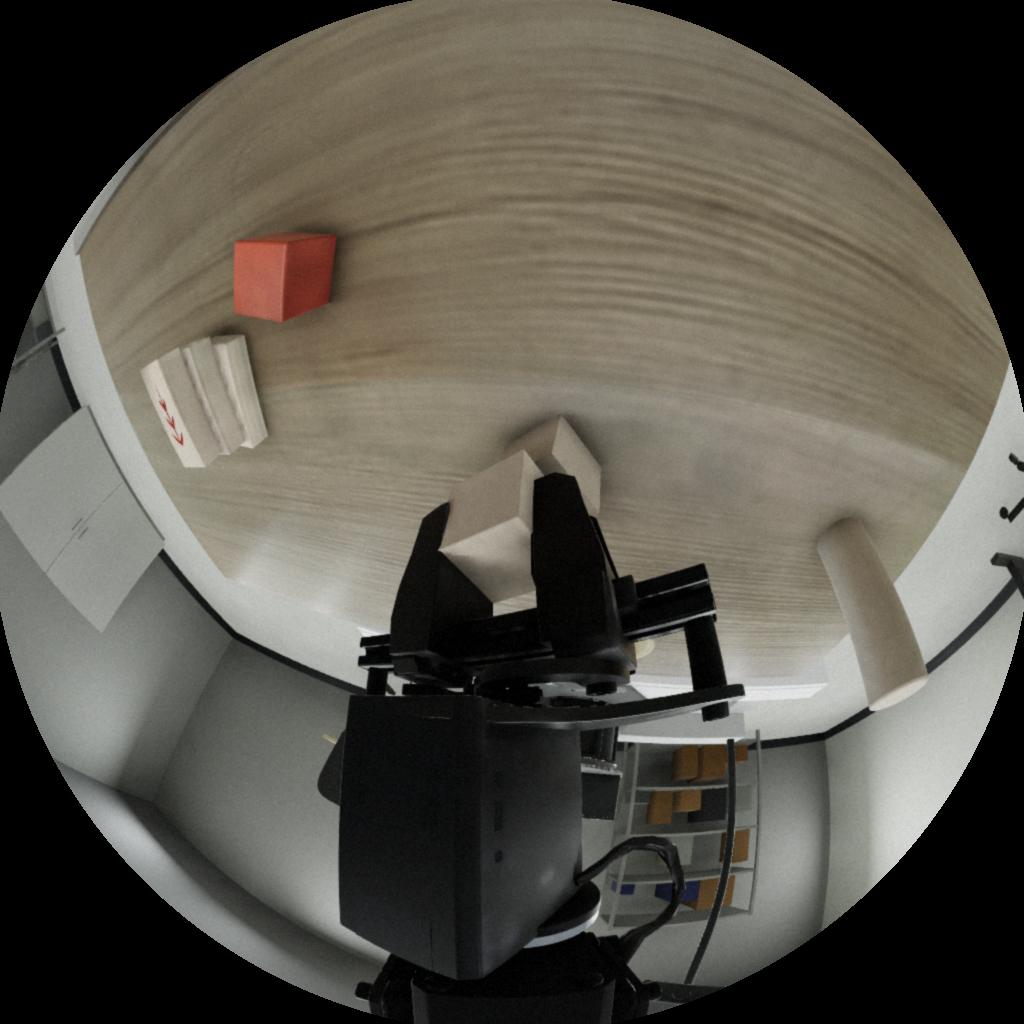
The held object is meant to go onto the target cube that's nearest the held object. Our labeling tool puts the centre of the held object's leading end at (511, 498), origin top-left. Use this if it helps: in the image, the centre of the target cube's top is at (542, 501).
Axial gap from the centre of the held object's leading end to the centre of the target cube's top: 4.9 mm
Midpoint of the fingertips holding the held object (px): (507, 507)
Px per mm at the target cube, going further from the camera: 2.2
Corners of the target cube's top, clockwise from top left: (485, 489), (551, 452), (600, 513), (534, 541)

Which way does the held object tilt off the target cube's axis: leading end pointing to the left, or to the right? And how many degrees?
7.9° left

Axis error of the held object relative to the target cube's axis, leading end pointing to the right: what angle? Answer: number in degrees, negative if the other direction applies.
-7.9

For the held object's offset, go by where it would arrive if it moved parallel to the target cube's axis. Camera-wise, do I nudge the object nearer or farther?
farther

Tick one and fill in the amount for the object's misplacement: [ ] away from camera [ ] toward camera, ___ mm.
Toward camera, 2.0 mm
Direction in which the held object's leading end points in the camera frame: [0.07, -0.69, 0.72]
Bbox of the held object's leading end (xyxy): [451, 448, 570, 537]

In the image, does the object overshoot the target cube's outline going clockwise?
Yes.

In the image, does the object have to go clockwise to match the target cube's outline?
No.

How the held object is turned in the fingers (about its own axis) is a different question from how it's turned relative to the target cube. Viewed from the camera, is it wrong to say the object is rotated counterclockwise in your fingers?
No

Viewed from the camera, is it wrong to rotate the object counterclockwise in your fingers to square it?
Yes
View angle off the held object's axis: 42.0°
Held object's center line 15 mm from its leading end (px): (507, 531)
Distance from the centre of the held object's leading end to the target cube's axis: 10.6 mm
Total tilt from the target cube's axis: 8.0°
